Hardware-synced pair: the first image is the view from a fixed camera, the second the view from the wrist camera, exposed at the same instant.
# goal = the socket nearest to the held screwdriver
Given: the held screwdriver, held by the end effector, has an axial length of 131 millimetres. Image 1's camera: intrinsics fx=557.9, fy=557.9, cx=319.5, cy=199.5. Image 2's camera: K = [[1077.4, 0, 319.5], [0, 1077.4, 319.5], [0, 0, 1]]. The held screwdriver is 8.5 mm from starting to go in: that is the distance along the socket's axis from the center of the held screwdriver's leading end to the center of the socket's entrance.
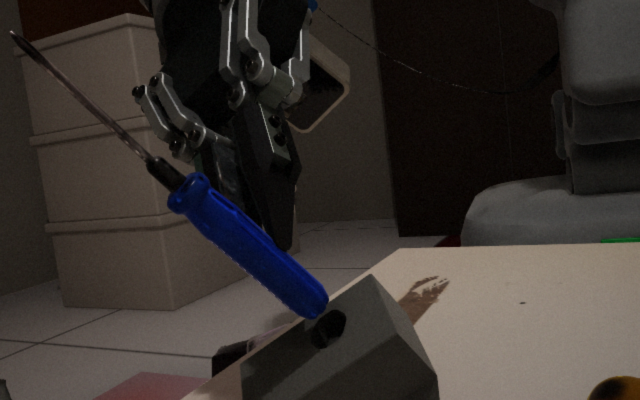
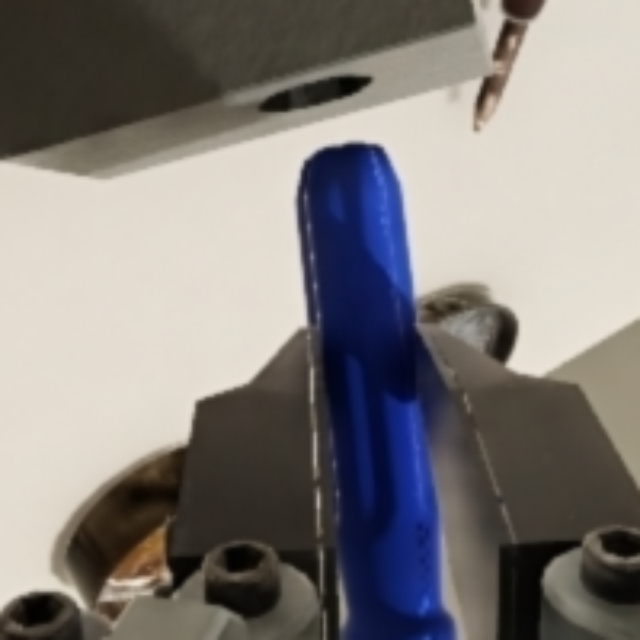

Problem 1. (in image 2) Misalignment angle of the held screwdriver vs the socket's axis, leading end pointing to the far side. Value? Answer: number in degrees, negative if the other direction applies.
+6

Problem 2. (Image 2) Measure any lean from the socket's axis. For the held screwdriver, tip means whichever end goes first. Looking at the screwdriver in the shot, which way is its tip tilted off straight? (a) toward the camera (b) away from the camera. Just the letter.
b

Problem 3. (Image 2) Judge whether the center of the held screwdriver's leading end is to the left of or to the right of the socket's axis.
right

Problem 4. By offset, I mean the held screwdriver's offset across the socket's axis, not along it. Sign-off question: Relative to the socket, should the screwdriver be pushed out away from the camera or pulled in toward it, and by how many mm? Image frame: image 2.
Out away from the camera, 2.3 mm

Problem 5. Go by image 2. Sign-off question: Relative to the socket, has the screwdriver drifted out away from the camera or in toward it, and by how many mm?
In toward the camera, 2.3 mm

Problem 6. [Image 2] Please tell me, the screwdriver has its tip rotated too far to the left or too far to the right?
Too far to the right.

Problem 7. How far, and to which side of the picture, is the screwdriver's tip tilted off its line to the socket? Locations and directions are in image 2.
6° to the right
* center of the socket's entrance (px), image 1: [328, 328]
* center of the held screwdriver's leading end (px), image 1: [319, 308]
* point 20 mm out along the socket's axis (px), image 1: [295, 297]
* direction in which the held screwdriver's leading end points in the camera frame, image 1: [0.66, 0.66, 0.35]
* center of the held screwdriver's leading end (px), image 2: [343, 149]
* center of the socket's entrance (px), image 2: [314, 94]
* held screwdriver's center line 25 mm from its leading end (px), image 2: [364, 336]
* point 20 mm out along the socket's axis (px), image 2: [348, 239]
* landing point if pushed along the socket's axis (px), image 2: [329, 87]
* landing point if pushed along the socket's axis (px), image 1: [332, 321]
